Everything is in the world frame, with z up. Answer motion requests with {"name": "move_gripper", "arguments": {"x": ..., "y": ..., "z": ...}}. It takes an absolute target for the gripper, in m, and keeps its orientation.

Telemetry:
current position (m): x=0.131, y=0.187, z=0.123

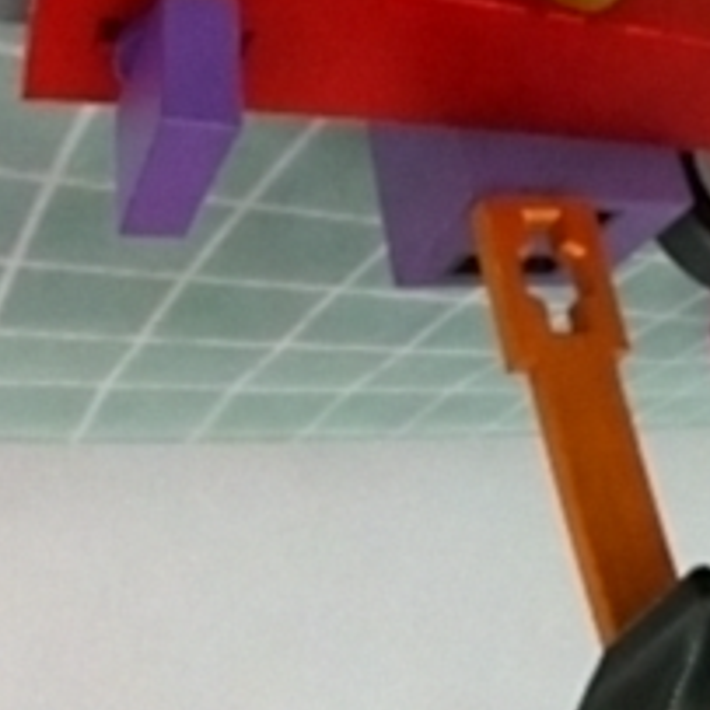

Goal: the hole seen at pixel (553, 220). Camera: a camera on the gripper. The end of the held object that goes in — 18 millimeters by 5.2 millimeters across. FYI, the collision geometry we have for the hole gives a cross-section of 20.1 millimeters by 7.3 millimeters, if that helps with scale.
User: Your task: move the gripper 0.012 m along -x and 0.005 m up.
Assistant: {"name": "move_gripper", "arguments": {"x": 0.119, "y": 0.187, "z": 0.128}}
